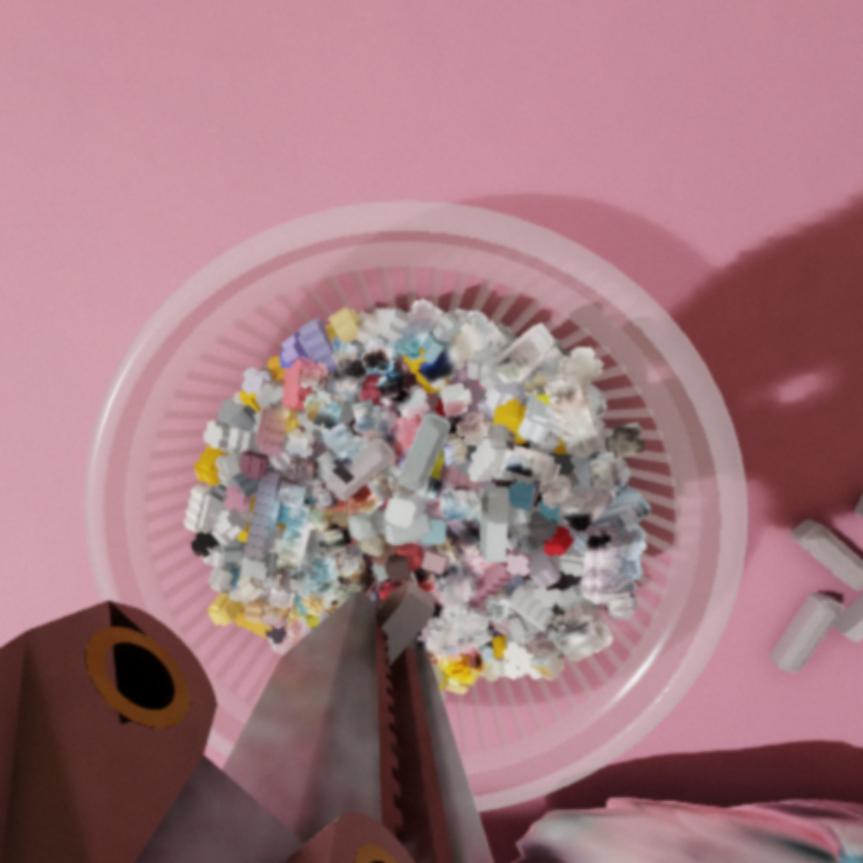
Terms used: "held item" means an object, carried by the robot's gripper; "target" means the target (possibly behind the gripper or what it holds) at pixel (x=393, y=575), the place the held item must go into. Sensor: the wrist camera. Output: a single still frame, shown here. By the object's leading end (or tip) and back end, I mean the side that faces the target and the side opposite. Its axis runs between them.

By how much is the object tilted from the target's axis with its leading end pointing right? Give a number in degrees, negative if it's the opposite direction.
-2
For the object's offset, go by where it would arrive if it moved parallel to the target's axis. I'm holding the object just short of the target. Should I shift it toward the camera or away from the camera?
I should shift it away from the camera.
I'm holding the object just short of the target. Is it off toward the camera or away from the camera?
It's off toward the camera.
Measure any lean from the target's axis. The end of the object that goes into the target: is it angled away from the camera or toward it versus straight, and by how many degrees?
Away from the camera, 4°
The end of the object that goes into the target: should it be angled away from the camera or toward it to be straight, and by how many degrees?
Toward the camera, 4°
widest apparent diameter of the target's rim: 627 px
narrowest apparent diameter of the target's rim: 574 px
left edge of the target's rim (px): (99, 519)
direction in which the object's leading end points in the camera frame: [0.07, -0.31, 0.95]
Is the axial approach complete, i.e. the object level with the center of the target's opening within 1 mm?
no
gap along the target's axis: 37 mm
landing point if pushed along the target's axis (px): (399, 545)
